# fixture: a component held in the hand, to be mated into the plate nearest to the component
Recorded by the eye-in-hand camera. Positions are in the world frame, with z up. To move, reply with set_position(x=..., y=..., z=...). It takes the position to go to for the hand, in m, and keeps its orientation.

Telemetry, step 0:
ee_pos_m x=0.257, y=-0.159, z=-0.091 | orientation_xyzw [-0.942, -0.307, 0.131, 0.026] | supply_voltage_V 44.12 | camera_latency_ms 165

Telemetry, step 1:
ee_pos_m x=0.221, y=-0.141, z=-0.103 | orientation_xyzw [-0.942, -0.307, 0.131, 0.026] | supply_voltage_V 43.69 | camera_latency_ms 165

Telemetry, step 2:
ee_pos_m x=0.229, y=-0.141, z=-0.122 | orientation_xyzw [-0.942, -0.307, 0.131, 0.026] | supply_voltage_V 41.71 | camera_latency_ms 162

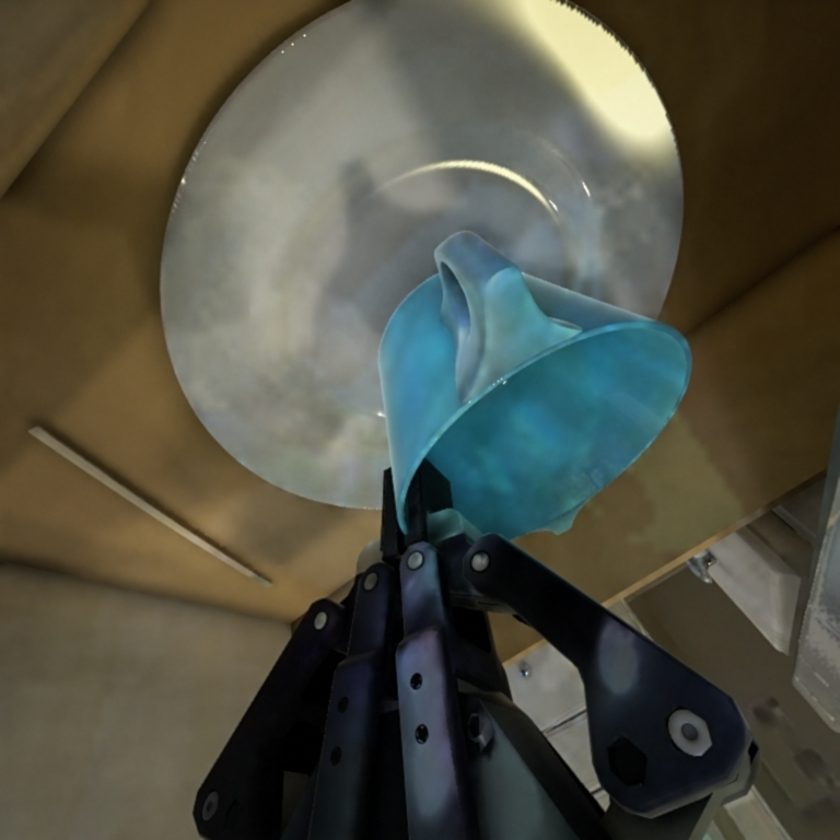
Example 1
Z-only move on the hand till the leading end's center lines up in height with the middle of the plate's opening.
set_position(x=0.229, y=-0.141, z=-0.128)
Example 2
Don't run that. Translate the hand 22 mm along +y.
set_position(x=0.229, y=-0.119, z=-0.122)
